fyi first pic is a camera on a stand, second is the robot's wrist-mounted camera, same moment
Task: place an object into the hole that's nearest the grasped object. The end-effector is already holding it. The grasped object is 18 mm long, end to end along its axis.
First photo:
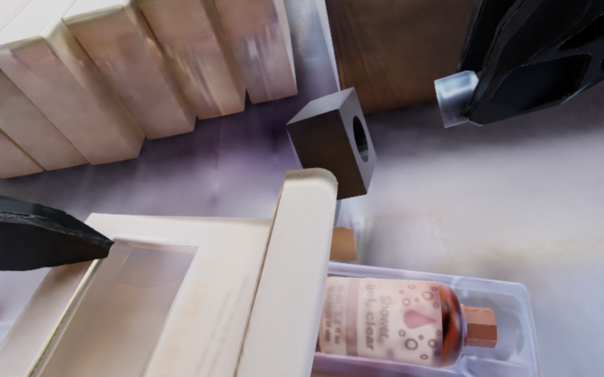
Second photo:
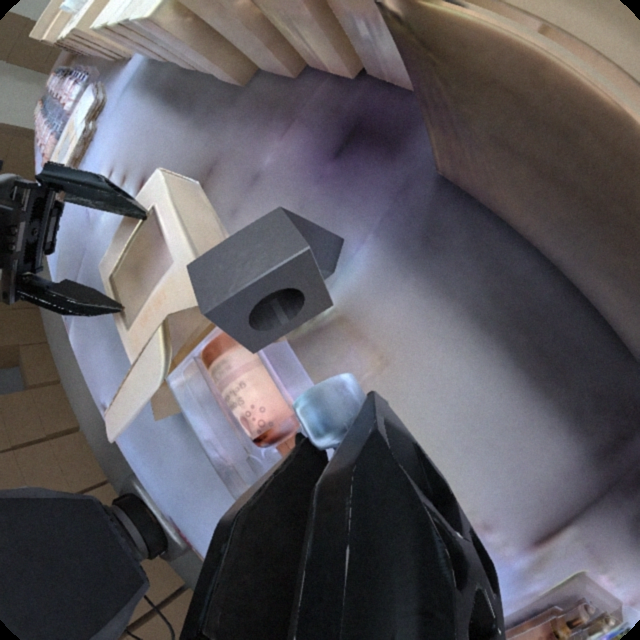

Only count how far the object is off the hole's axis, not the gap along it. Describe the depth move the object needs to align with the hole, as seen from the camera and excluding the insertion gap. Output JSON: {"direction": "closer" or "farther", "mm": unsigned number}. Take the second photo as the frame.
{"direction": "farther", "mm": 4.7}
